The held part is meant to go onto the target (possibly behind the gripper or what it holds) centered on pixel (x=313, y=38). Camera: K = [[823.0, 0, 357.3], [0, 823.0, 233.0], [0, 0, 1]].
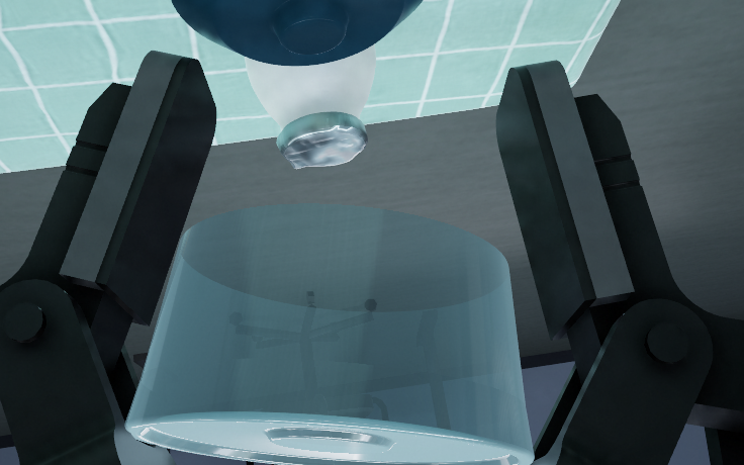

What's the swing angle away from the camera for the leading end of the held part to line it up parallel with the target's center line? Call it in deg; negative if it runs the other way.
-1

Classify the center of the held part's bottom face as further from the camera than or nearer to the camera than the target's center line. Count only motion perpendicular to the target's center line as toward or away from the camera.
Further

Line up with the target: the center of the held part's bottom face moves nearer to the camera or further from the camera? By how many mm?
Nearer, 6.5 mm

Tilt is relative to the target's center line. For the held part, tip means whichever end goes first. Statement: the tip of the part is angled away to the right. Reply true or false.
true

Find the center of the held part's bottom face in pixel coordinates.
[343, 267]

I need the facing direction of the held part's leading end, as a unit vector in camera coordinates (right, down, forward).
[0.07, -0.93, 0.36]

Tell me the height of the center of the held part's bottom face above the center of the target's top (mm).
35.0 mm

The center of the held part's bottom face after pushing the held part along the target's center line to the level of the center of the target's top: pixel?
[312, 61]
